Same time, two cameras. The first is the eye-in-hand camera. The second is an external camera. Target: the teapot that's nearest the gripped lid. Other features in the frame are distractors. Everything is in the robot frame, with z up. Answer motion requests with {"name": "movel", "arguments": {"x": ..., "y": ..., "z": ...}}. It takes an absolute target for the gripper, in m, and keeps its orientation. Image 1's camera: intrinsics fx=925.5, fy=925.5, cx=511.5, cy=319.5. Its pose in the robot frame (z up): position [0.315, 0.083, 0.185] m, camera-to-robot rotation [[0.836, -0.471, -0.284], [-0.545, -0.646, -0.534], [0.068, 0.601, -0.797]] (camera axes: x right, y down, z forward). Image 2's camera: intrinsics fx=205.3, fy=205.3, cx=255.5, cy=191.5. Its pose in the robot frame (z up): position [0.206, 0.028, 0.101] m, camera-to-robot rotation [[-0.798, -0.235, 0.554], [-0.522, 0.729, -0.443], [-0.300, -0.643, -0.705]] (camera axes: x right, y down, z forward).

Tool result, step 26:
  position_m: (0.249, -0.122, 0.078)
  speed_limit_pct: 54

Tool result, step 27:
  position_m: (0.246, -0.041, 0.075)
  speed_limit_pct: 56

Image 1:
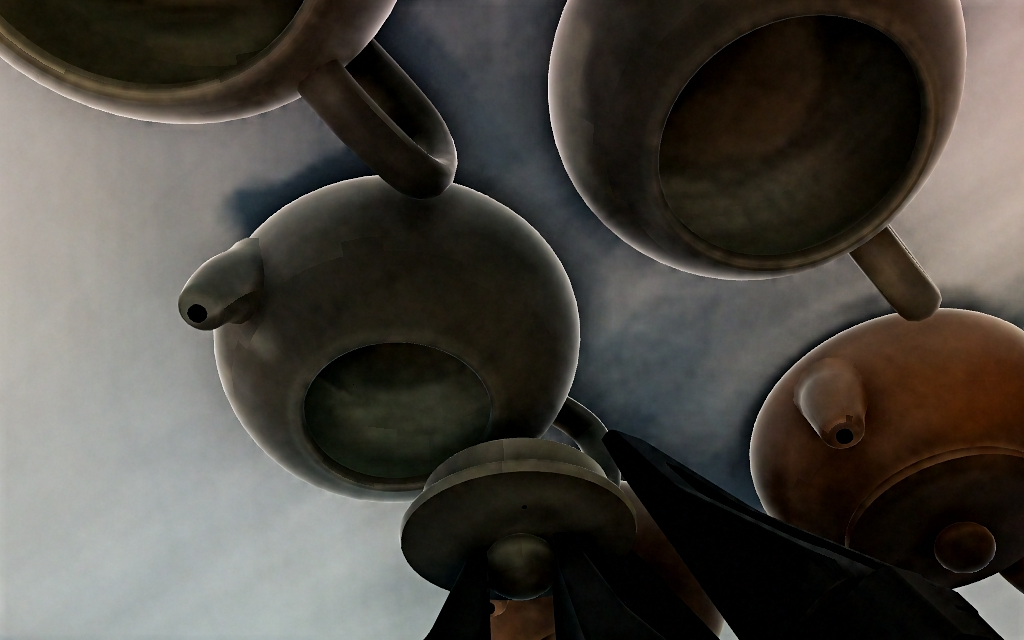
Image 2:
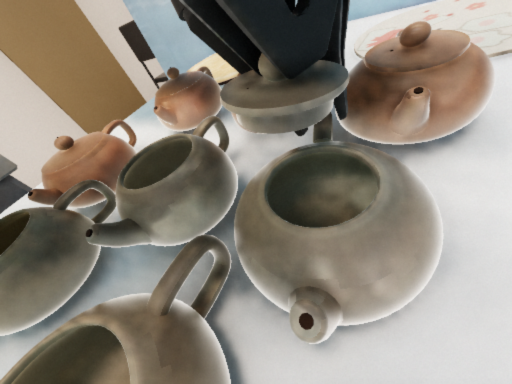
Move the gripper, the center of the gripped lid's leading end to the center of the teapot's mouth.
{"name": "movel", "arguments": {"x": 0.228, "y": -0.026, "z": 0.055}}
